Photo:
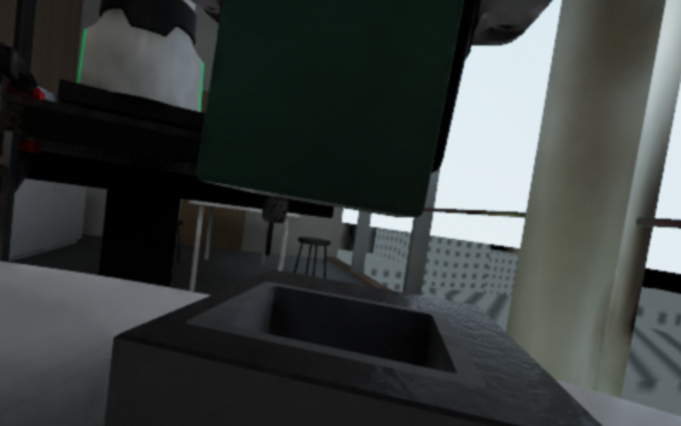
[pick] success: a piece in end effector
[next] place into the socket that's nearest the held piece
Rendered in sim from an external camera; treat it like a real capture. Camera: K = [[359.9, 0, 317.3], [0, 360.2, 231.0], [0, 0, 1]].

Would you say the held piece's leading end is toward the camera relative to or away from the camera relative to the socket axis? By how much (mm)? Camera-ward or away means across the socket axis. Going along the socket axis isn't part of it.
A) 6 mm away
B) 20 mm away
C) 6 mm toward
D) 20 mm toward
C

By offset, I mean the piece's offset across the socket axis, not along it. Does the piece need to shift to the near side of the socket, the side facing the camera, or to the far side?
far

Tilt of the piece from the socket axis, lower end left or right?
left

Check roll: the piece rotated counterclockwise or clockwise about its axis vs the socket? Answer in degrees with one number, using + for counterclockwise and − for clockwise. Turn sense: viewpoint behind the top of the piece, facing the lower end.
5

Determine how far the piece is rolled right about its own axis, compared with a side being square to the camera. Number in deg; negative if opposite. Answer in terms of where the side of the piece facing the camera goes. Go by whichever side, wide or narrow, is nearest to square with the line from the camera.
-7

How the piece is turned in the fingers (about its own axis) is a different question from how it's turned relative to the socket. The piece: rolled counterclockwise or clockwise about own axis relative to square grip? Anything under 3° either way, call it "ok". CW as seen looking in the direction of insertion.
counterclockwise

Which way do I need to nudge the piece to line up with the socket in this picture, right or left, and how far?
Right, 9 mm
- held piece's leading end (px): (315, 202)
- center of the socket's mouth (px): (341, 317)
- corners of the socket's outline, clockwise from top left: (211, 321), (275, 285), (431, 314), (458, 374)
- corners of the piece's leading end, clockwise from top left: (193, 179), (423, 218), (399, 217), (249, 192)
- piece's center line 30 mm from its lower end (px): (341, 50)
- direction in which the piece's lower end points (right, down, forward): [-0.17, 0.98, 0.06]
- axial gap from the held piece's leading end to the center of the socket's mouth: 24 mm
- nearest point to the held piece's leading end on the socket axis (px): (356, 208)
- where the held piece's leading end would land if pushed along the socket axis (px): (299, 319)
